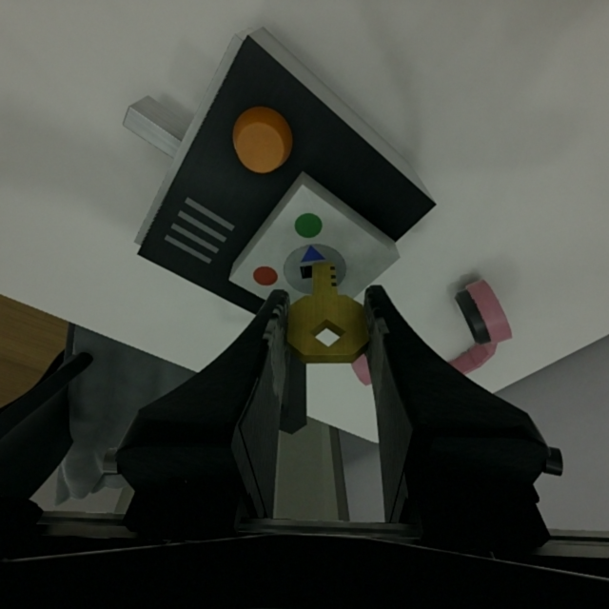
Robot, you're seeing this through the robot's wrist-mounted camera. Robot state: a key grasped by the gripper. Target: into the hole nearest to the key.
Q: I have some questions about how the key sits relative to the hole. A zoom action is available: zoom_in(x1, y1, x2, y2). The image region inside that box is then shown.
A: zoom_in(250, 200, 380, 330)
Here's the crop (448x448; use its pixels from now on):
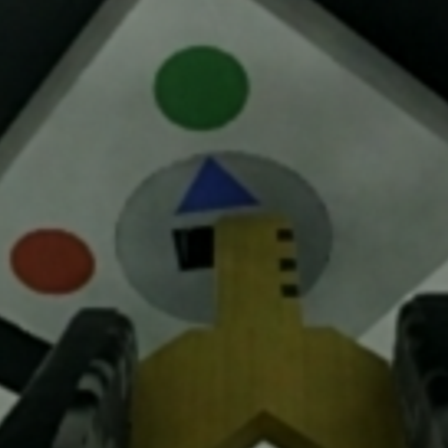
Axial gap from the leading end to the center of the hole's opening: 5.4 mm
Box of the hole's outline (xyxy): [176, 222, 269, 267]
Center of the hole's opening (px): (223, 245)
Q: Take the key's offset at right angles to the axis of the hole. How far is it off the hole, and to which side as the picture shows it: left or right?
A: 4.0 mm to the right
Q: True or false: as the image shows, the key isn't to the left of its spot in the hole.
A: True
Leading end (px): (252, 219)
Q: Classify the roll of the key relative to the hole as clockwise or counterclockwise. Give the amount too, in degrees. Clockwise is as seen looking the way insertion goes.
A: Clockwise, 7.1 deg
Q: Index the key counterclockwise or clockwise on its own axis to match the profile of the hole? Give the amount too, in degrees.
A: Counterclockwise, 7.1 deg
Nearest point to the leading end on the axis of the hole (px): (224, 269)
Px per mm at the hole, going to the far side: 5.8
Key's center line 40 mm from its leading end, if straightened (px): (267, 440)
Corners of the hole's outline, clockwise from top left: (176, 232), (264, 222), (269, 257), (183, 267)
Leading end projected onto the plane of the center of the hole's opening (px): (250, 196)
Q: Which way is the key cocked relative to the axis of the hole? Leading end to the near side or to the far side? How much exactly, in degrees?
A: Near side, 0.5 deg
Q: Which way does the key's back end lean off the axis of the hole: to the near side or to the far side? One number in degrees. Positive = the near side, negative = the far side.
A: -0.5
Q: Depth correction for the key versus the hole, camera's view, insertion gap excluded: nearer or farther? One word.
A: farther
